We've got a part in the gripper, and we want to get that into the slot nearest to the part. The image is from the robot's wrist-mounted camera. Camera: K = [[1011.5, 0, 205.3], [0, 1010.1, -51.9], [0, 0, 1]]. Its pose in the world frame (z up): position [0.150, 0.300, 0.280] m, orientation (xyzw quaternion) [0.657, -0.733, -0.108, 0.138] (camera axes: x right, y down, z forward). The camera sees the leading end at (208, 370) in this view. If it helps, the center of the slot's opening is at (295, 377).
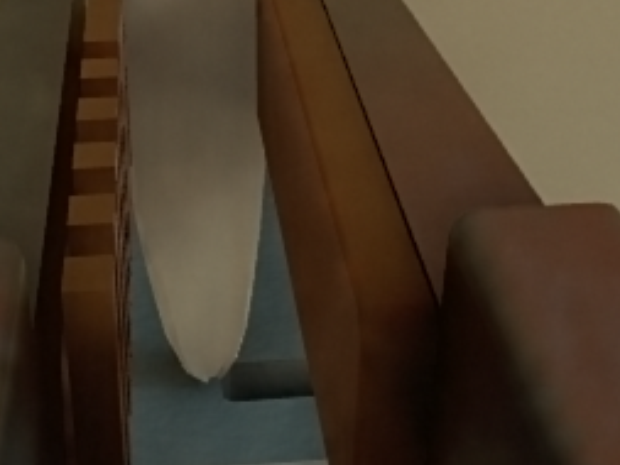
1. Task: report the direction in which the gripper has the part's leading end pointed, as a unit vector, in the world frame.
[-1.00, 0.05, 0.01]

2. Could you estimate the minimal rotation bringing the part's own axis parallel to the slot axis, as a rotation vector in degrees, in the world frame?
[0, 0, -1]

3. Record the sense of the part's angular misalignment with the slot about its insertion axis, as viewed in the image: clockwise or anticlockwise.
anticlockwise

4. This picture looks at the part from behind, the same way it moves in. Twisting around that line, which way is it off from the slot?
Counterclockwise.

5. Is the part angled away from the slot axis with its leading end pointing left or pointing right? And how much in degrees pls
right, 1°

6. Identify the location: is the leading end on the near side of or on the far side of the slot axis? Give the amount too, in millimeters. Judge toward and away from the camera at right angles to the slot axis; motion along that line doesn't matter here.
0 mm

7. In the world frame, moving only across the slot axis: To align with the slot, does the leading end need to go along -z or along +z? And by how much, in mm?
+z, 1 mm

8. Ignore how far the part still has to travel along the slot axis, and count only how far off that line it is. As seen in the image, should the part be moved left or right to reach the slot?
Right

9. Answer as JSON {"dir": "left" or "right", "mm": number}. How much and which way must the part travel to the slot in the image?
{"dir": "right", "mm": 7}

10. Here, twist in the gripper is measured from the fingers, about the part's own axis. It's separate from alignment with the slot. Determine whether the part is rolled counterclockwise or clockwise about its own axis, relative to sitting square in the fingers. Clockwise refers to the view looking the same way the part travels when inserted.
counterclockwise
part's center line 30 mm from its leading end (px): (190, 46)
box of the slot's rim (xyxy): [219, 353, 375, 402]
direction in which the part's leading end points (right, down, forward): [0.04, 0.94, 0.34]
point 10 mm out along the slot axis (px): (295, 278)

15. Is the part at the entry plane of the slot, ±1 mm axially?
yes
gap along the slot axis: 1 mm
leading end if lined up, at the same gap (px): (295, 372)
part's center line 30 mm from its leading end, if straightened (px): (194, 47)
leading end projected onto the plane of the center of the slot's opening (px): (208, 375)
